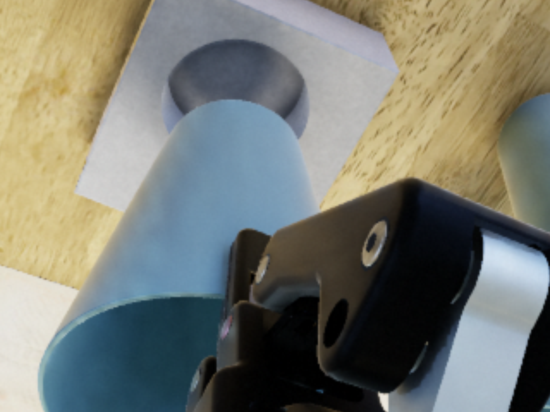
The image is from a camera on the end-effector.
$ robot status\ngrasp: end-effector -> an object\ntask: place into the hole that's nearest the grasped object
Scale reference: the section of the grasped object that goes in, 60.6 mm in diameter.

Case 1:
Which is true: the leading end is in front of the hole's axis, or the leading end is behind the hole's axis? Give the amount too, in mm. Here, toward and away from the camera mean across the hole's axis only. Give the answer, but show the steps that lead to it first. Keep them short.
Leading end at [233, 157], hole at [235, 108]
Gap along the axis ≈ 22.4 mm
Pushed straight in, it lands at [234, 129]
Its miss has a component of 21.1 px away from the viewer
Scale that way ≈ 2.12 px/mm
Offset = 21.1 / 2.12 = 10.0 mm
So: 10.0 mm behind
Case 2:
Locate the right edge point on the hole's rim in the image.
[309, 109]
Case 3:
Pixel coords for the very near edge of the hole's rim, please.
[237, 39]
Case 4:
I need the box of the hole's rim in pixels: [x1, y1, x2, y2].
[161, 39, 309, 170]
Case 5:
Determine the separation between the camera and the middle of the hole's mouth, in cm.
30.7 cm
